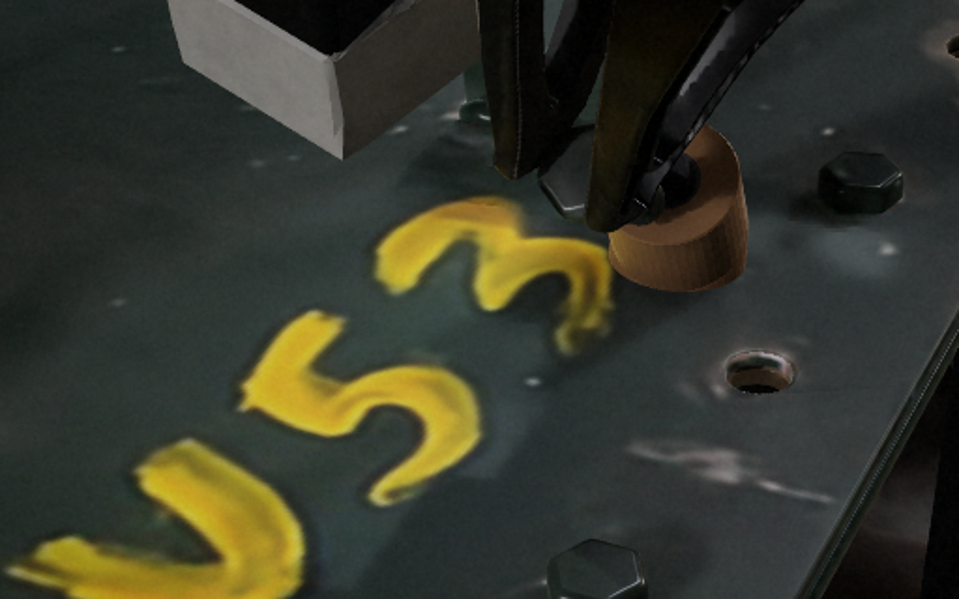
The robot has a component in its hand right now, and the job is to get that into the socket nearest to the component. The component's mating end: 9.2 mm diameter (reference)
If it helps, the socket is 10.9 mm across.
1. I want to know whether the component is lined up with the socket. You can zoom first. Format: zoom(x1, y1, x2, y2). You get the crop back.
zoom(530, 120, 750, 340)
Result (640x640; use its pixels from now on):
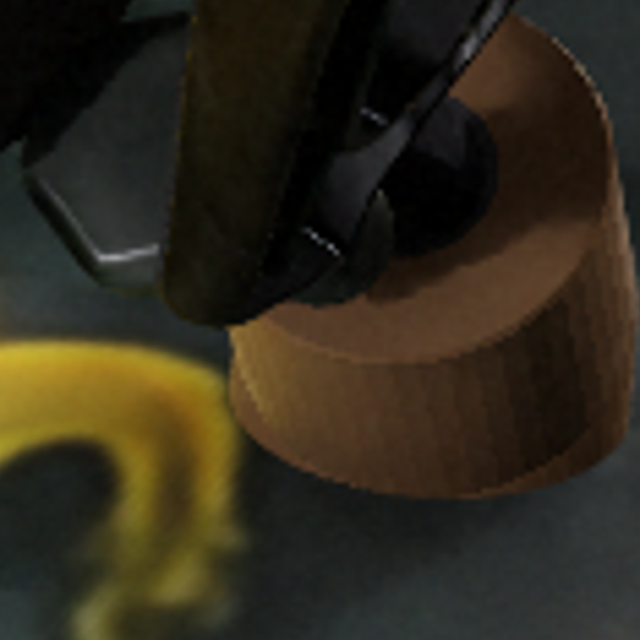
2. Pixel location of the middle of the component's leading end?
[328, 237]
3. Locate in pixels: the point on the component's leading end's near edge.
[349, 305]
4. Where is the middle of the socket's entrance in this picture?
[402, 172]
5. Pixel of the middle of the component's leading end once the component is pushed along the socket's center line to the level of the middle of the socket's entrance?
[335, 266]
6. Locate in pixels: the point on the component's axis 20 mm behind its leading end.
[231, 187]
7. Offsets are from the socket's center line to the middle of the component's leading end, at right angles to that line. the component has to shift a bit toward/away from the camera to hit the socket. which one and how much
away, 6 mm
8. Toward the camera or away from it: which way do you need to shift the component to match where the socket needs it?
Away
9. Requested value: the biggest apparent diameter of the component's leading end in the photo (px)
147
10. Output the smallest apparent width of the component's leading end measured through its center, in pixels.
136
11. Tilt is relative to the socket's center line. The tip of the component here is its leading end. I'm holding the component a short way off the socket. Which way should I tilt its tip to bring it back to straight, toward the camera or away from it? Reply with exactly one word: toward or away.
toward
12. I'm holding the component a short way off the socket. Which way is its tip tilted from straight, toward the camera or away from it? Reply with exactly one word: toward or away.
away
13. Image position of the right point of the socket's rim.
[487, 151]
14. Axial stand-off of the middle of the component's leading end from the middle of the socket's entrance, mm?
4 mm
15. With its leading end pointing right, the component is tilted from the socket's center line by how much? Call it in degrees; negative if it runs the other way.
14
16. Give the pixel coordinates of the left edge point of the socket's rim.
[318, 192]
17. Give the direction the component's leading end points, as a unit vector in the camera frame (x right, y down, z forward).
[0.36, 0.12, 0.92]
